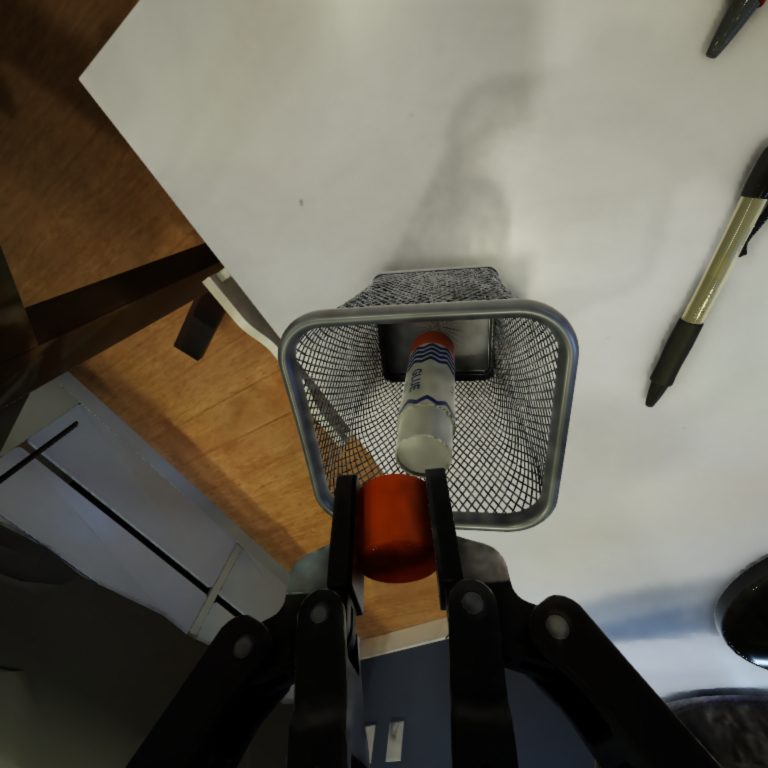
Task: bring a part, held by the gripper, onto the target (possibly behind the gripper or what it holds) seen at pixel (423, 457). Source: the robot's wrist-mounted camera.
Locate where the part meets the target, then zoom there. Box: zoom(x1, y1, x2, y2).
zoom(300, 390, 500, 590)
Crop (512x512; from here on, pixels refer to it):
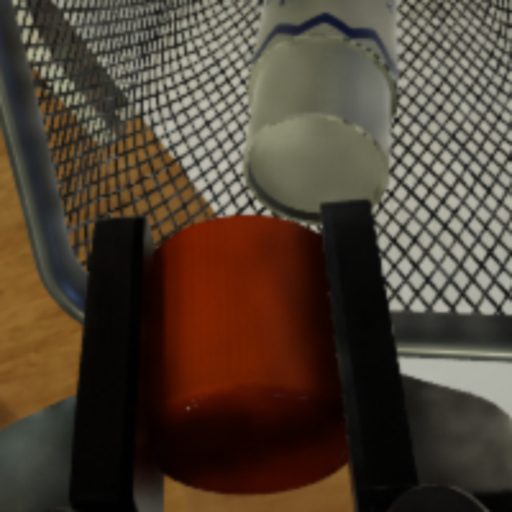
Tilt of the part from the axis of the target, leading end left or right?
Left
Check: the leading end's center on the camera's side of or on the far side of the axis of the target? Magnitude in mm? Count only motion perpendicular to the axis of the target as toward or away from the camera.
1.3 mm to the camera's side
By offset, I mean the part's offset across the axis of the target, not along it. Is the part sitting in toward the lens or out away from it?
in
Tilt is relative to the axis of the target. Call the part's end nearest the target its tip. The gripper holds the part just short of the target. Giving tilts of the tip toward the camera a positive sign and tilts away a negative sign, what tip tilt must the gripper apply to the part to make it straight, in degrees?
-8°
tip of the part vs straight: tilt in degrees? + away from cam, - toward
-8°
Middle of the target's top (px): [315, 171]
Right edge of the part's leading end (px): [341, 274]
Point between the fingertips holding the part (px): [241, 250]
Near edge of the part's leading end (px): [252, 212]
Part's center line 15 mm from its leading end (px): [248, 375]
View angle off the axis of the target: 42°
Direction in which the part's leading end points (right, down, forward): [-0.02, -0.64, 0.77]
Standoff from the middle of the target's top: 24.5 mm
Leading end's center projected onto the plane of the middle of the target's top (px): [263, 157]
